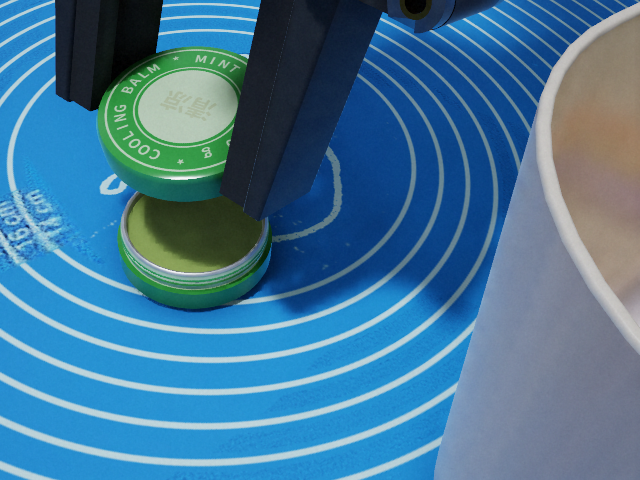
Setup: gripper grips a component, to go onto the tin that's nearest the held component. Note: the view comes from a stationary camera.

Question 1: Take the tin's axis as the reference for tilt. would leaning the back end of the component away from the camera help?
yes
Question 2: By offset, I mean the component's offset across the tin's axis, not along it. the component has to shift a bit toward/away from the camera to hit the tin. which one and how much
toward, 5.2 mm
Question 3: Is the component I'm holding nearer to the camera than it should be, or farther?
It's farther than it should be.
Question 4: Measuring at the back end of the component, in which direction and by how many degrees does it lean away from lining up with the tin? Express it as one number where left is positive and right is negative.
+7°
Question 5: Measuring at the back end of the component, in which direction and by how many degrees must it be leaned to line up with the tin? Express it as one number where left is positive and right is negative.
-7°
